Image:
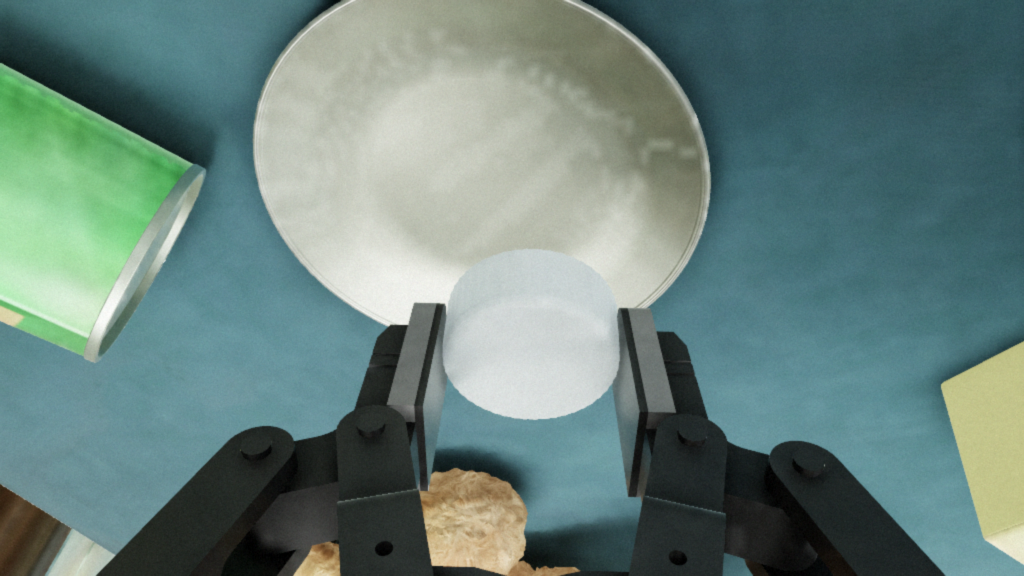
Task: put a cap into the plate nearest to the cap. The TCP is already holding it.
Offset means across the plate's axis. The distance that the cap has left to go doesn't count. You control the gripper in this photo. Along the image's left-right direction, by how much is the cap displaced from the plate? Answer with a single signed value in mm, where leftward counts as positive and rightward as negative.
-19 mm

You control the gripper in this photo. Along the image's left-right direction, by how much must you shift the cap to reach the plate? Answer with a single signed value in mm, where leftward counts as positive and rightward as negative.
+19 mm

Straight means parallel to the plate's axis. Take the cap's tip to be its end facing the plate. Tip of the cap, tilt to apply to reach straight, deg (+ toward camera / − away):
3°

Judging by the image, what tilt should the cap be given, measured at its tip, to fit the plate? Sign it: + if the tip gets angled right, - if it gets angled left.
3°

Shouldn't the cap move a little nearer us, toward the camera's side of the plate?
No

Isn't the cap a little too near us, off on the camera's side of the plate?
Yes
